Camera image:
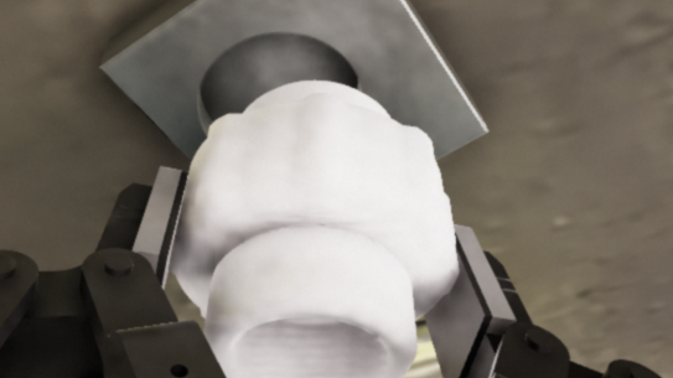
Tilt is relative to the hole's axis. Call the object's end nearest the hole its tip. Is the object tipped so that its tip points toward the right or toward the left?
Its tip points toward the right.
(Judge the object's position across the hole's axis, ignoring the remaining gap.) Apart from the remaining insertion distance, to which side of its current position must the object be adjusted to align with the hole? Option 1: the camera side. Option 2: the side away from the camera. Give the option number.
1
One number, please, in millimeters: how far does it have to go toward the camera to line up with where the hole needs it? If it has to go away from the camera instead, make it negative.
+6 mm
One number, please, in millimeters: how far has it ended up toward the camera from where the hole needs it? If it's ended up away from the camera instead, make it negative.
-6 mm
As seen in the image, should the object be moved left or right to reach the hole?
Left
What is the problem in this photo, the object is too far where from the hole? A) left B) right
B
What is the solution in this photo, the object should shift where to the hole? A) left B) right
A
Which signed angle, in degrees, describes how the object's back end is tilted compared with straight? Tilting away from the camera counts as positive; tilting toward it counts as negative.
+8°
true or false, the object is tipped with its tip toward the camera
true
